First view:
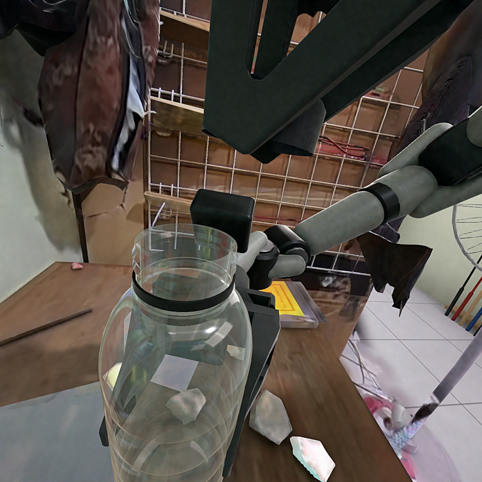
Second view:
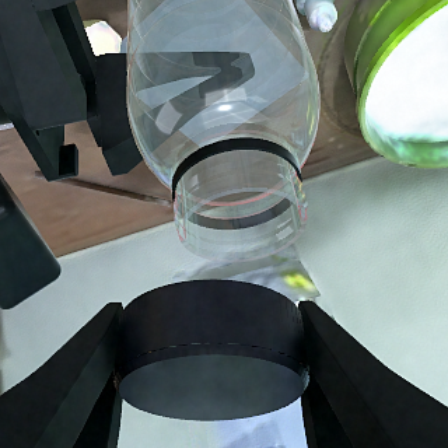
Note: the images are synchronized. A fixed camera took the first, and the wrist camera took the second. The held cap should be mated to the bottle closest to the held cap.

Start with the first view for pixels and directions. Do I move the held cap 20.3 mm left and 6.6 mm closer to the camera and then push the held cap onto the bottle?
Not yet. Swing the held cap's rear end 3° left and 3° closer to the camera, pivoting on its leading end. Then make that move, and push it straight on.
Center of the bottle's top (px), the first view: (188, 240)
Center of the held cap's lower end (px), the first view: (257, 144)
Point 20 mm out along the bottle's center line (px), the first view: (192, 185)
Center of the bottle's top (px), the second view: (242, 228)
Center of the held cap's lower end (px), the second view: (210, 326)
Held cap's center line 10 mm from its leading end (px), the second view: (211, 372)
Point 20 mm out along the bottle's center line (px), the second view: (252, 292)
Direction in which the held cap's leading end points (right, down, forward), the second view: [-0.01, -0.78, 0.63]
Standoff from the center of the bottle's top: 36.2 mm
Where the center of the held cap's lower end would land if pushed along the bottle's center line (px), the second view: (197, 193)
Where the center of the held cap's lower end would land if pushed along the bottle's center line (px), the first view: (241, 239)
